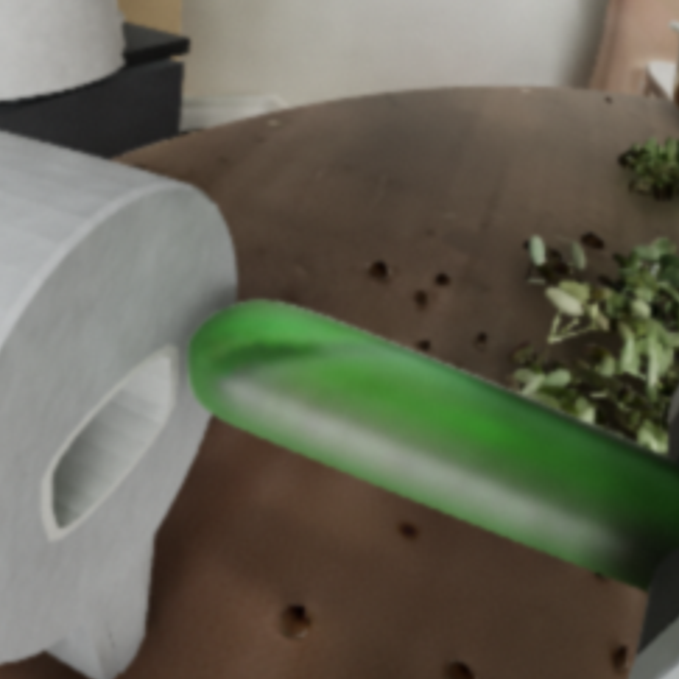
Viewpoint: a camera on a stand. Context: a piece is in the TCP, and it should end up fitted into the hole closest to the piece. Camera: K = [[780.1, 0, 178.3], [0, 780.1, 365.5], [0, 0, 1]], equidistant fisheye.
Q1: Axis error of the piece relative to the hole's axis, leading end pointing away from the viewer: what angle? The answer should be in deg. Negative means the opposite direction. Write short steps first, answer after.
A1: If it were straight, the piece would be seen about 69° from end-on
It's seen about 69° from end-on
Its rear end leans 69 - 69 = 0°
Answer: 0
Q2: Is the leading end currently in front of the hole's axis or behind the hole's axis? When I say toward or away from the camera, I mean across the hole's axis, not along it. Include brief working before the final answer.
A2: Leading end at (201, 336), hole at (116, 439)
Gap along the axis ≈ 2.7 mm
Pushed straight in, it lands at (178, 327)
Its miss has a component of 13.0 px away from the viewer
Scale that way ≈ 4.0 px/mm
Offset = 13.0 / 4.0 = 3.2 mm
Answer: Behind
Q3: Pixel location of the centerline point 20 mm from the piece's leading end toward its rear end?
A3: (387, 413)
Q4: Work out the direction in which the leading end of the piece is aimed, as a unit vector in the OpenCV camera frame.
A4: [-0.85, -0.36, 0.37]
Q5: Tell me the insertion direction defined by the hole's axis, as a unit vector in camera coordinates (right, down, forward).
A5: [-0.86, -0.36, 0.37]
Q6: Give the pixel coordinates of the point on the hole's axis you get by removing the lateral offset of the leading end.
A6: (139, 450)
